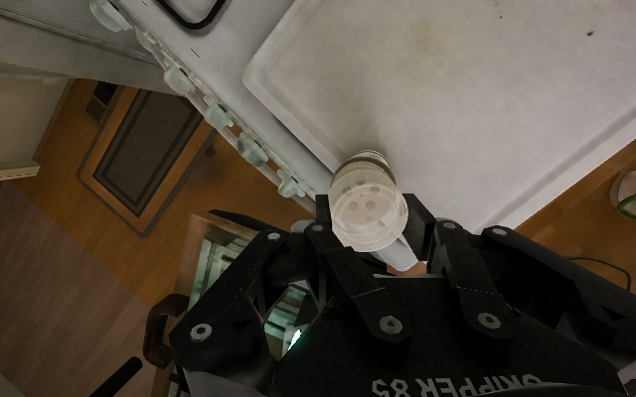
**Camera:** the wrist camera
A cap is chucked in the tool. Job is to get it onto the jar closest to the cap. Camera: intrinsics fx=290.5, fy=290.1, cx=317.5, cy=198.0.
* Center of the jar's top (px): (361, 194)
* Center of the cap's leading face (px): (362, 204)
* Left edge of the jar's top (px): (329, 193)
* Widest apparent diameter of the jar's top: 65 px
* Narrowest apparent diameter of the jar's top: 62 px
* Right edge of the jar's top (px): (394, 196)
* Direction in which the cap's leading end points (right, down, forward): [-0.04, -0.42, 0.91]
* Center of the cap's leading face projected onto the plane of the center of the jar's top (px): (362, 201)
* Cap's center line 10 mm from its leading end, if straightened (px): (361, 208)
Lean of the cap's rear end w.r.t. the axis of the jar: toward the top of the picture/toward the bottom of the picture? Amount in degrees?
12 degrees down
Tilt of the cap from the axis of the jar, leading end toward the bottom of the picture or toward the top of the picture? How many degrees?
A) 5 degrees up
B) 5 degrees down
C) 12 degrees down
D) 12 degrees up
D
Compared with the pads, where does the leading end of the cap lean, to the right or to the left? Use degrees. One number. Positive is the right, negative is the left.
0
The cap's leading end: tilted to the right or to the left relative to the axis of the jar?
Left
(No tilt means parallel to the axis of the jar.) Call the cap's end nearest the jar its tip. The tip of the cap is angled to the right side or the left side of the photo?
It is angled to the left side.
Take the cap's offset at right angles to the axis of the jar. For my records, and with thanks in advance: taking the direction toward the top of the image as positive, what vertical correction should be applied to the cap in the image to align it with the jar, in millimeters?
+4.2 mm
